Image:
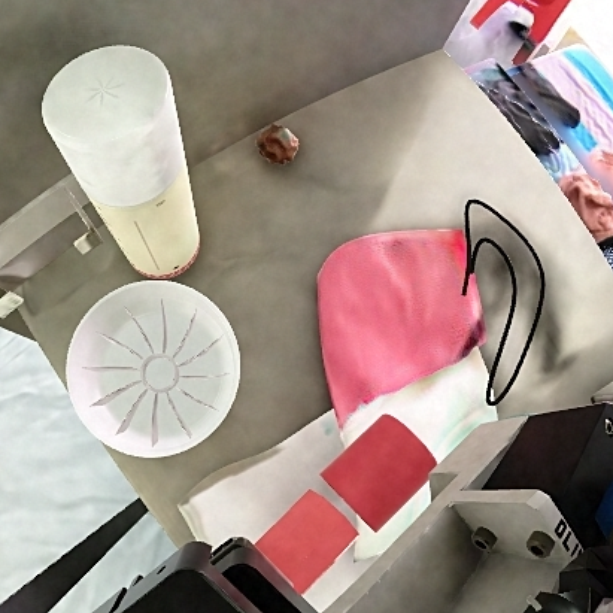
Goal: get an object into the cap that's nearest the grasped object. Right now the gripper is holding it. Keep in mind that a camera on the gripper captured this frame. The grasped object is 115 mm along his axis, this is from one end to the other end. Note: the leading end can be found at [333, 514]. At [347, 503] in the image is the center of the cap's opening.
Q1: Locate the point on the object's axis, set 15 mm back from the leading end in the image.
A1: [307, 541]
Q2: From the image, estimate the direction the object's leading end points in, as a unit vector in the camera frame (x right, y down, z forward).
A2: [0.70, -0.67, 0.24]
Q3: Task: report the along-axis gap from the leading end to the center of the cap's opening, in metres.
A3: 0.0067 m
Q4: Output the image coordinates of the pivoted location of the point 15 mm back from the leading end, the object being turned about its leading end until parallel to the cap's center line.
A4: [306, 539]
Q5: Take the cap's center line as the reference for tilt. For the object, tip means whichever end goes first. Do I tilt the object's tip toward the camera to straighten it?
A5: Yes.
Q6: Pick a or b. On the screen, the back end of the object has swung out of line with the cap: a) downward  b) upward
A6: a
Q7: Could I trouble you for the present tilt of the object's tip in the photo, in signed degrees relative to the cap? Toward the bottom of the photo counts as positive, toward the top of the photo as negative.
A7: -2.8°
